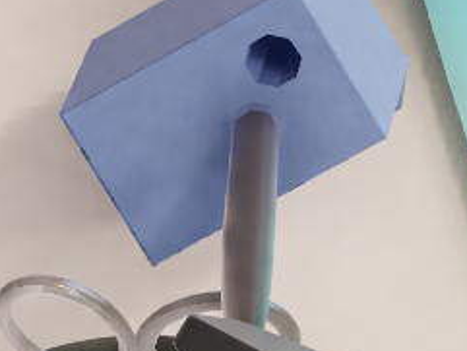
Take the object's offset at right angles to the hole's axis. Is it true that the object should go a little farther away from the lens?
No

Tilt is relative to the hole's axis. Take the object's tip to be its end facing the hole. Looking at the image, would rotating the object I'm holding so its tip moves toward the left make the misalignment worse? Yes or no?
Yes
